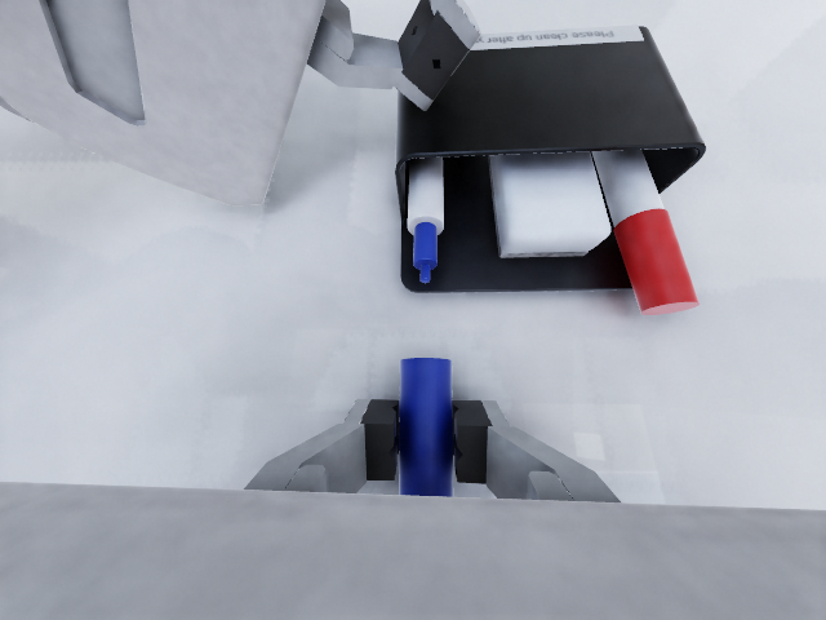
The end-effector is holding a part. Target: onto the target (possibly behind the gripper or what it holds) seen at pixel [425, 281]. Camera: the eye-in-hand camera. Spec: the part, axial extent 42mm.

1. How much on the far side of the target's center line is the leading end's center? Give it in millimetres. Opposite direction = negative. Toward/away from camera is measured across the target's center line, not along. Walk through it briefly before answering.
Leading end at [425, 361], target at [425, 281]
Gap along the axis ≈ 35.5 mm
Pushed straight on, it lands at [424, 273]
Its miss has a component of 8.7 px nearer to the camera
Scale that way ≈ 1.01 px/mm
Offset = 8.7 / 1.01 = 8.6 mm
So: -8.6
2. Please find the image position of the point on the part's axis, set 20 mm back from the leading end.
[425, 420]
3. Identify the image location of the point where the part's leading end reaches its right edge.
[451, 361]
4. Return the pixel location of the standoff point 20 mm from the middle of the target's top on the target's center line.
[425, 325]
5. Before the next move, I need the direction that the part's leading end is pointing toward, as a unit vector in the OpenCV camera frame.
[0.01, -0.95, 0.31]
